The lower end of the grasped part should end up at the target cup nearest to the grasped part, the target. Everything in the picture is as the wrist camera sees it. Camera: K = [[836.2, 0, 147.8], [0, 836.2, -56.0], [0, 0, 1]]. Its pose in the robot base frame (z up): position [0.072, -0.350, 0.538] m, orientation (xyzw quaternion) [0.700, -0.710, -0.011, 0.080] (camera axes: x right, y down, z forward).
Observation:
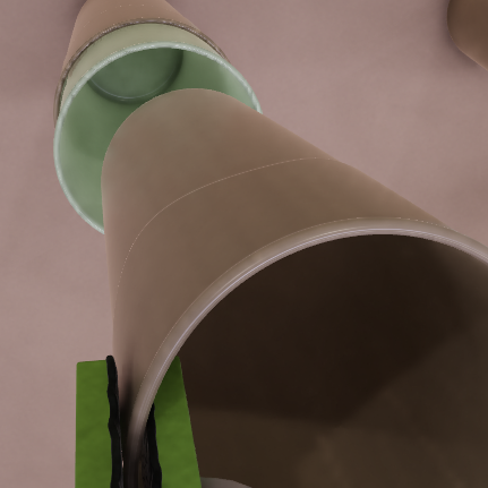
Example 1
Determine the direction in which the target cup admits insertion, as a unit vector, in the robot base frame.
[0.00, 0.00, -1.00]
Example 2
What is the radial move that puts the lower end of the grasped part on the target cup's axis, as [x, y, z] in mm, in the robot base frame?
[-2.7, 6.2, 0.0]
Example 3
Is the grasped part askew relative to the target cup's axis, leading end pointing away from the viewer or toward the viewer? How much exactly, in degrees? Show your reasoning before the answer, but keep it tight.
If it were straight, the grasped part would be seen about 24° from end-on
It's seen about 22° from end-on
Its tail end leans 24 - 22 = 2° toward the viewer, so its leading end points away from the viewer
=> 2° away
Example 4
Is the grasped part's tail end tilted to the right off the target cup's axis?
Yes
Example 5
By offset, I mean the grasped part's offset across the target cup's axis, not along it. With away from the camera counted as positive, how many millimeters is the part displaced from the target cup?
-0.7 mm
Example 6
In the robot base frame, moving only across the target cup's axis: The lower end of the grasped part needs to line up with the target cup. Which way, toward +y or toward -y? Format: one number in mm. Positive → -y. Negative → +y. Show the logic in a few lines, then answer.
Move to the right ≈ -6.7 mm, along [0.30, -0.95, 0.00]
Move away from the viewer ≈ 0.7 mm, along [-0.95, -0.30, 0.00]
y: -6.7 × -0.95 + 0.7 × -0.3 = 6.2 mm
=> -6.2
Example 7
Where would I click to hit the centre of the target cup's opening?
[162, 146]
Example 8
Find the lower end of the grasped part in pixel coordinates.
[189, 175]
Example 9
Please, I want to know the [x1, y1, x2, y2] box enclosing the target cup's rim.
[60, 48, 261, 242]
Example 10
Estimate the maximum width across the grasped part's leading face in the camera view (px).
180
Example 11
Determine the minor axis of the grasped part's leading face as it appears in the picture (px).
169
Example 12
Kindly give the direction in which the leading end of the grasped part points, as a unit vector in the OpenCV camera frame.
[-0.16, -0.05, 0.99]
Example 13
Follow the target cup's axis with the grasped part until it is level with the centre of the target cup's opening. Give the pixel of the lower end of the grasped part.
[176, 140]
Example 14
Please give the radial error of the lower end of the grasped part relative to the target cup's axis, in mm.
6.7
